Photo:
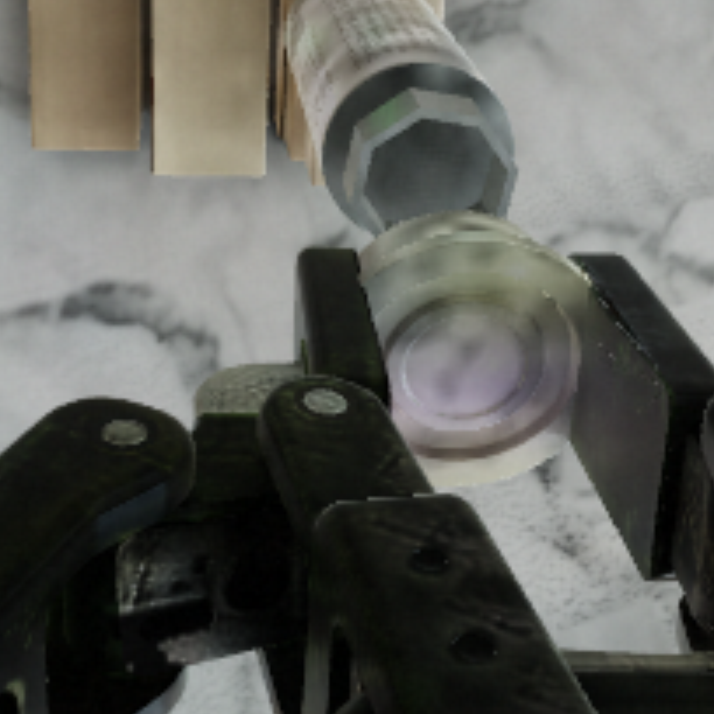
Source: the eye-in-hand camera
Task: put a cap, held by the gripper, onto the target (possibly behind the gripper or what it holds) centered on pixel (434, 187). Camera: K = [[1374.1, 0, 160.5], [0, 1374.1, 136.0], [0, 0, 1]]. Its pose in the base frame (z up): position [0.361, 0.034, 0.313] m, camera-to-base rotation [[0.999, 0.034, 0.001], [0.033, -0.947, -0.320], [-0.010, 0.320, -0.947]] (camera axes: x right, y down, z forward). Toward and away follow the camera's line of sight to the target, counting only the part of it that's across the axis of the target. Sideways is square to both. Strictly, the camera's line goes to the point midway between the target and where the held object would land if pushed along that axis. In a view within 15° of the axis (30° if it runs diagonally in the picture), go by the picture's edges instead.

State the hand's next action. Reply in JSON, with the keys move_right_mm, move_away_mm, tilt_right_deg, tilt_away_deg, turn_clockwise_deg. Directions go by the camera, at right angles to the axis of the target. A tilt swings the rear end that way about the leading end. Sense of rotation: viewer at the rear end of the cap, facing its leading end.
{"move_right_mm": 5.2, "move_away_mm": -5.6, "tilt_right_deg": 4, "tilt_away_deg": -7, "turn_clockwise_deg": 0}
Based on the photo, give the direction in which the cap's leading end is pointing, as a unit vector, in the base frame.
[0.00, 0.14, -0.99]
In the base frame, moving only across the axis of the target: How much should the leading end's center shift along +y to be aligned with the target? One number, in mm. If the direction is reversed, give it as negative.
+7.4
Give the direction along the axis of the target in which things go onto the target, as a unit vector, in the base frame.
[0.00, 0.00, -1.00]
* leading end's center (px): (446, 308)
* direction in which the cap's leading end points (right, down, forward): [0.01, -0.45, 0.89]
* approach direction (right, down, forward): [0.01, -0.32, 0.95]
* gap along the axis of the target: 23.5 mm
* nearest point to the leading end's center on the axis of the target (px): (468, 255)
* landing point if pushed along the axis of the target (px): (415, 235)
